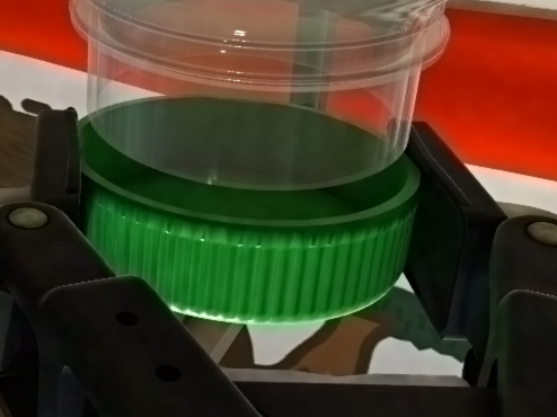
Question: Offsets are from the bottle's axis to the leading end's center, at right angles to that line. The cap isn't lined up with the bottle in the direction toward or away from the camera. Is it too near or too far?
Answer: Too far
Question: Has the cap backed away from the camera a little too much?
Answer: Yes
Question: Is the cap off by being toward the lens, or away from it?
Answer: Away from the lens, 6 mm.
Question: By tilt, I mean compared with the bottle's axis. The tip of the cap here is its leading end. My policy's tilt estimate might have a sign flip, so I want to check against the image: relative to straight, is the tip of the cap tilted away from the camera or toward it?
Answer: The tip is tilted away from the camera.
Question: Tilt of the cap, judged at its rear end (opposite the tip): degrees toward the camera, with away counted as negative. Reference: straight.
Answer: 7°
